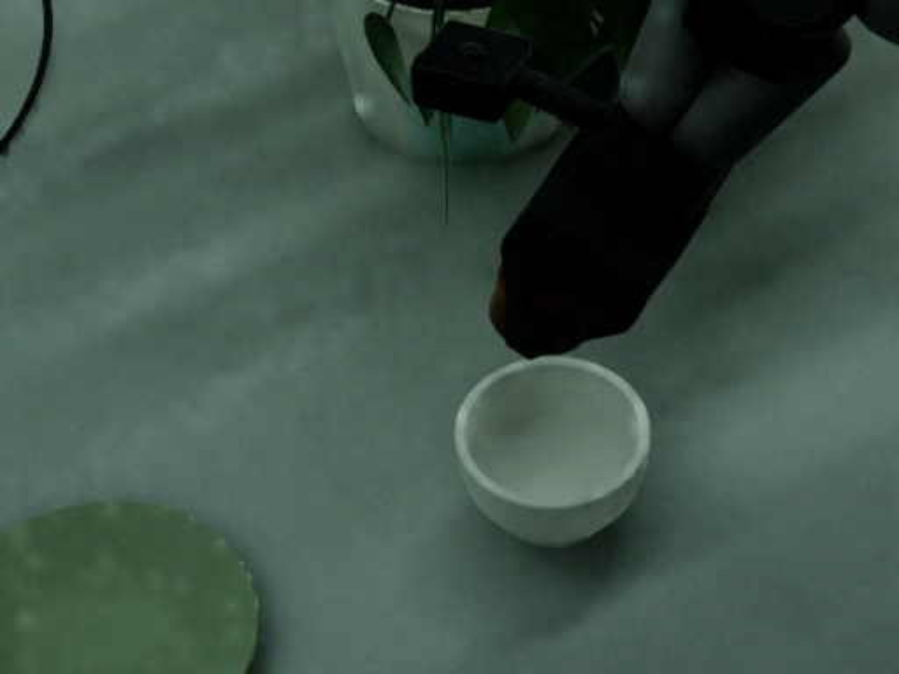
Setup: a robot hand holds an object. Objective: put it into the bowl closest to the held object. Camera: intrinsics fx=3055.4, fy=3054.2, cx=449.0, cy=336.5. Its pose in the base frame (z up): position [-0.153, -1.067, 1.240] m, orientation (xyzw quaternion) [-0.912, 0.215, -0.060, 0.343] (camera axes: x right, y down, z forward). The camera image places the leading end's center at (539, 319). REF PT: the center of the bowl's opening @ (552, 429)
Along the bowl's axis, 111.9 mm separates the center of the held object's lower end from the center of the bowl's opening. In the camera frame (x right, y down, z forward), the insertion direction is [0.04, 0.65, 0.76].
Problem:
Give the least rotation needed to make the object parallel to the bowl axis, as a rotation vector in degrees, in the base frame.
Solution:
[-3, -13, 0]
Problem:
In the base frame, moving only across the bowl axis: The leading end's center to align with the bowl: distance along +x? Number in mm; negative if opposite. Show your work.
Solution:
Move right ≈ 5.3 mm, along [0.90, -0.44, 0.00]
Move farther from the camera ≈ 24.5 mm, along [0.44, 0.90, 0.00]
x: 5.3 × 0.9 + 24.5 × 0.44 = 15.6 mm
Answer: 15.6
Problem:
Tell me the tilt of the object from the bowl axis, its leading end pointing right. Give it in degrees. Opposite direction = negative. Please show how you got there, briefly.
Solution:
Leading end at (539, 319)
20 mm back along its center line: (547, 289)
If it were straight, that would be at (538, 290)
The difference has a component of 9.5 px right
At about 2.19 px/mm, that's 9.5 / 2.19 = 4.3 mm
Its top leans asin(4.3 / 20) = 12° that way, so its leading end points left
Answer: -12
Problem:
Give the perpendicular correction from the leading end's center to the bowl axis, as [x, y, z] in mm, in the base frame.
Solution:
[15.5, 19.7, 0.0]
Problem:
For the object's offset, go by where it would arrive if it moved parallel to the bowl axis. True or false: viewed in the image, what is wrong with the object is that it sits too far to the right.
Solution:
False
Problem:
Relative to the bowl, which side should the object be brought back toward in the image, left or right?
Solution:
Right
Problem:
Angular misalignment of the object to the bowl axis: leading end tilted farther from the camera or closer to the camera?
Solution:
closer
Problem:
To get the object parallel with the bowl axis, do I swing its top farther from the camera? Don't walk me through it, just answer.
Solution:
no
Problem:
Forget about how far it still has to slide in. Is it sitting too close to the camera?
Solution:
Yes
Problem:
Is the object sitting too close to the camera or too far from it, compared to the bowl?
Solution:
Too close
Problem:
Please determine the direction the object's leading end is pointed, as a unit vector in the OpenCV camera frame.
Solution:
[-0.18, 0.68, 0.71]
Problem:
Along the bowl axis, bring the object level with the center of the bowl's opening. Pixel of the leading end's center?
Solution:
(542, 468)
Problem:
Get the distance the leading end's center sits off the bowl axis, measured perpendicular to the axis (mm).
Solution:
25.1
